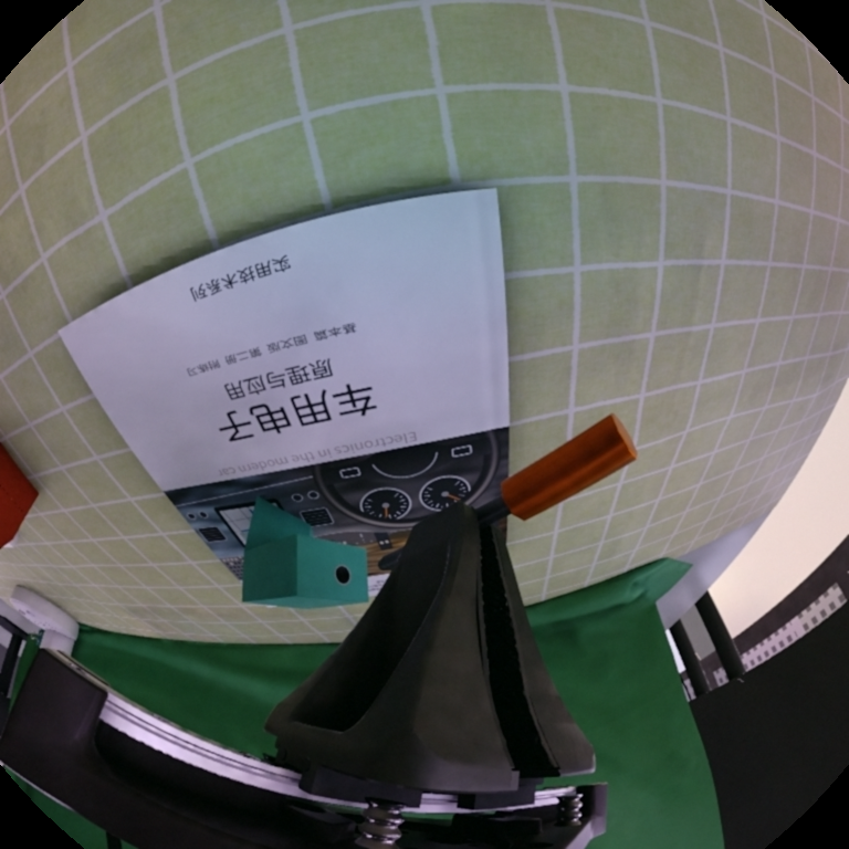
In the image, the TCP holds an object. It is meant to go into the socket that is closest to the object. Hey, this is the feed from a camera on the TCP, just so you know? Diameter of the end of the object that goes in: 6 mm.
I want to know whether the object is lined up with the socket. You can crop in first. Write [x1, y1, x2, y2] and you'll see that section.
[300, 510, 420, 630]
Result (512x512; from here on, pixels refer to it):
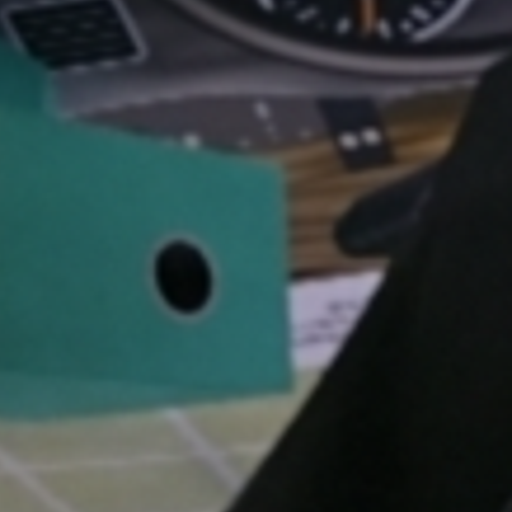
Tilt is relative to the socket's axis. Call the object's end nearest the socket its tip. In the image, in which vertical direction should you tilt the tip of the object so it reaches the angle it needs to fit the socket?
Up
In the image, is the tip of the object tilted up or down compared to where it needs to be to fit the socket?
down
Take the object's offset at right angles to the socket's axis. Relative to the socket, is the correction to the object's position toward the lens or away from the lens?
Toward the lens
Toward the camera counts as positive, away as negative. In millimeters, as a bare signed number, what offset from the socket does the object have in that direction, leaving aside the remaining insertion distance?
-3
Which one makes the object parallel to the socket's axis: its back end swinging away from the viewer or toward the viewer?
Away
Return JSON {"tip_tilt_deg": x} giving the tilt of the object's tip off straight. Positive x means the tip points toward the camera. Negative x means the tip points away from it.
{"tip_tilt_deg": -7}
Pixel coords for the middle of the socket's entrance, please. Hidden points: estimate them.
[184, 277]
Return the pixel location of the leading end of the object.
[351, 237]
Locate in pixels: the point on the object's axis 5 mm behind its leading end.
[386, 221]
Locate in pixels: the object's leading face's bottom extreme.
[360, 263]
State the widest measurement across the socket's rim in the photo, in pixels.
76 px
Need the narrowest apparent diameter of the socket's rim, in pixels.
57 px
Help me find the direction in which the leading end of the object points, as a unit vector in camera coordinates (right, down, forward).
[-0.66, 0.52, 0.54]
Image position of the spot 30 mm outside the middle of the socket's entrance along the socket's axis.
[424, 223]
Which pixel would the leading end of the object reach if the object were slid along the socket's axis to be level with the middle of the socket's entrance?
[205, 269]
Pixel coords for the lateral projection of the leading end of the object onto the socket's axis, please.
[330, 245]
